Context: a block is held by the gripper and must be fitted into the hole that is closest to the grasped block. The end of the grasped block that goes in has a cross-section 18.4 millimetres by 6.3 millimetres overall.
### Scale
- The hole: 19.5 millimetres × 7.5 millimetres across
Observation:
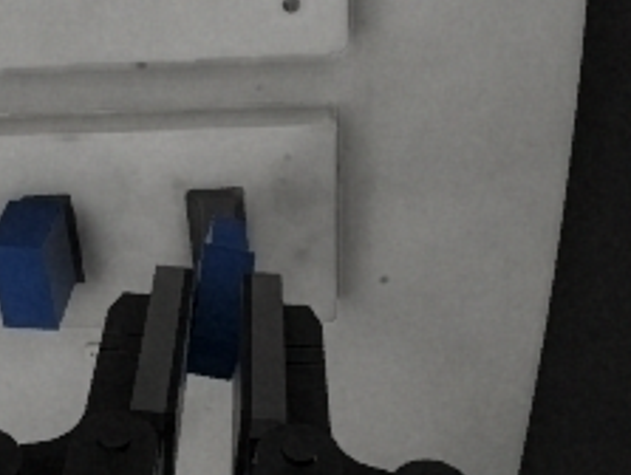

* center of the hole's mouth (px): (218, 236)
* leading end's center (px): (219, 254)
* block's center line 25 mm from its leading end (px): (212, 351)
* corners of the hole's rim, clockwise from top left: (196, 198), (233, 197), (238, 273), (203, 274)
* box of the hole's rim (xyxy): [196, 197, 238, 274]
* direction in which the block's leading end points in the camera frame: [0.07, -0.53, 0.84]
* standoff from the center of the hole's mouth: 17 mm
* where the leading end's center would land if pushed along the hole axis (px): (223, 203)
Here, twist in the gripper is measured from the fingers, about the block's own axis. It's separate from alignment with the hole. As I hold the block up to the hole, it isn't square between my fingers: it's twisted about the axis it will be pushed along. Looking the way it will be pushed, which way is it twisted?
Clockwise
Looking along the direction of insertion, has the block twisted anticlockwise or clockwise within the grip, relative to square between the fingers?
clockwise
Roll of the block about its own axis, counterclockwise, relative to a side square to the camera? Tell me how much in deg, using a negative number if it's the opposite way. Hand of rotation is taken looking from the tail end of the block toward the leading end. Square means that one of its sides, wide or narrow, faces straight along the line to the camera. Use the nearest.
-9
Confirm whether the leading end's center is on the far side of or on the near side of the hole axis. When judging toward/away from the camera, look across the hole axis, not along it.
near side
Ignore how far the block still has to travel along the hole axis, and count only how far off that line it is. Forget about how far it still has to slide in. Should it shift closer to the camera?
No
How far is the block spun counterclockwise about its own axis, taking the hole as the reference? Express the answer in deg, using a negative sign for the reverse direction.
-16
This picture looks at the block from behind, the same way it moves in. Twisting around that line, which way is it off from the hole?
Clockwise.
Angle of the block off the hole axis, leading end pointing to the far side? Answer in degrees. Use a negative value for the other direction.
-5
